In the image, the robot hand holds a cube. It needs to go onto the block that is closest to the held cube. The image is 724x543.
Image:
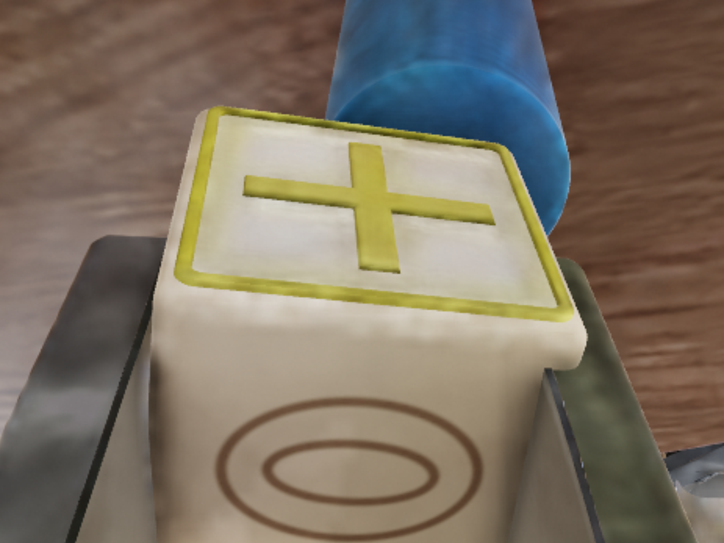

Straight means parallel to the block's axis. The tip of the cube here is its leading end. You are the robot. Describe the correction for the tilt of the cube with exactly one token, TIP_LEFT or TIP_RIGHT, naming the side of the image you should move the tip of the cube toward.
TIP_RIGHT

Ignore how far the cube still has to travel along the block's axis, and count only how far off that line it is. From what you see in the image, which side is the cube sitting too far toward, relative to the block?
The left

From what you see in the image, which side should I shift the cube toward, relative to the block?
The right

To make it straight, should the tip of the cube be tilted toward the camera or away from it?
The tip should be tilted 7° toward the camera.

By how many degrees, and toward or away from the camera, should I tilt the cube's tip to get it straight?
7 degrees, toward the camera.

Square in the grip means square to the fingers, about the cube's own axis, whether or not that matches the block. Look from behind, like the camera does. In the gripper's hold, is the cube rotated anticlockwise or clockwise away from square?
It's rotated clockwise by 5 degrees.

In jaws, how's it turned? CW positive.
+5°

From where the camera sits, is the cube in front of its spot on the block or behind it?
in front
